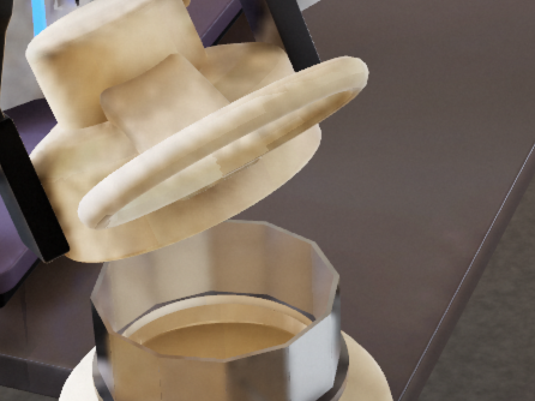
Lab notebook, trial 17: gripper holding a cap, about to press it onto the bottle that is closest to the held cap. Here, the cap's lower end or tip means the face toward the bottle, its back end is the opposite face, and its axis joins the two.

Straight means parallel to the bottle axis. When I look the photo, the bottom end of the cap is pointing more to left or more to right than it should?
right
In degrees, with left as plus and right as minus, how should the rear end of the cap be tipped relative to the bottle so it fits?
-20°
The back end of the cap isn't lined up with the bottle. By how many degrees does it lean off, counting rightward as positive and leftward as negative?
-20°
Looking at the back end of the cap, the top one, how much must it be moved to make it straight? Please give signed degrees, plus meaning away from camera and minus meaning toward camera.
-15°
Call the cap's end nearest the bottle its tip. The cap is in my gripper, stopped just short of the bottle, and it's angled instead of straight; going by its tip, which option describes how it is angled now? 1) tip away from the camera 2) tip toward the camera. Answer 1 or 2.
2
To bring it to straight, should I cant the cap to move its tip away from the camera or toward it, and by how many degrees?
Tip away from the camera, 15°
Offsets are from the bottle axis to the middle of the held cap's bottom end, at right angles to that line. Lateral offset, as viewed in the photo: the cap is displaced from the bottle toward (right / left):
Left
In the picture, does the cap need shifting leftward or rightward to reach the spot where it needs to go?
It needs shifting rightward.
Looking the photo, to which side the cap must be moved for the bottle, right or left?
Right
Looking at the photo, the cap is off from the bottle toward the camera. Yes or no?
Yes
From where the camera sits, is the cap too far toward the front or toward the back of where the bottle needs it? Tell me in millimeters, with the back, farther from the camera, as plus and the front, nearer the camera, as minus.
-1 mm
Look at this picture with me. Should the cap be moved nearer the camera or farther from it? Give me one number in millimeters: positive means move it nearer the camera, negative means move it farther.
-1 mm
